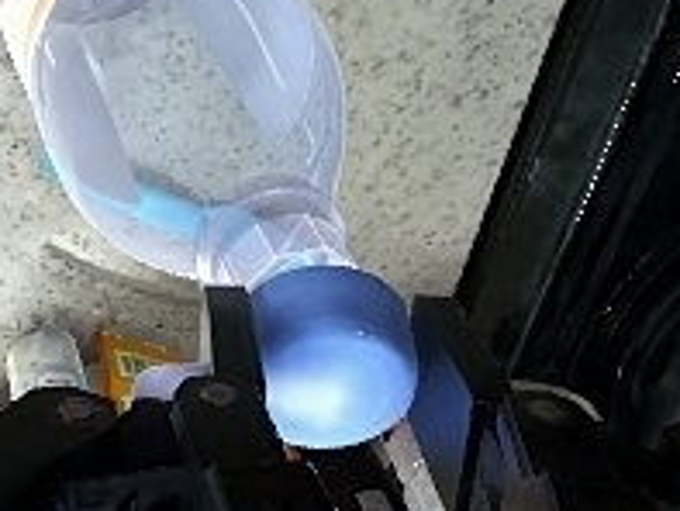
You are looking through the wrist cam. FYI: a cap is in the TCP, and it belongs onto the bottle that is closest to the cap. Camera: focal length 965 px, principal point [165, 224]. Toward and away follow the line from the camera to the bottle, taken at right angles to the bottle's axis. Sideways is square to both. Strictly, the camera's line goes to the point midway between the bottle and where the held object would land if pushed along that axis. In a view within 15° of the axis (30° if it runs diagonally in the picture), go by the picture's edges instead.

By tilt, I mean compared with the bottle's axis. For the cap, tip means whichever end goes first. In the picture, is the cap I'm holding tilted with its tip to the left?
No
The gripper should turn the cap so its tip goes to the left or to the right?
So the tip goes to the left.
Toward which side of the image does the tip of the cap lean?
Right
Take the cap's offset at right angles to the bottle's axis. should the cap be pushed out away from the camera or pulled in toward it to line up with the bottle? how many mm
pushed out away from the camera, 3 mm
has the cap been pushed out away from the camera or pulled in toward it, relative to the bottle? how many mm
pulled in toward the camera, 3 mm
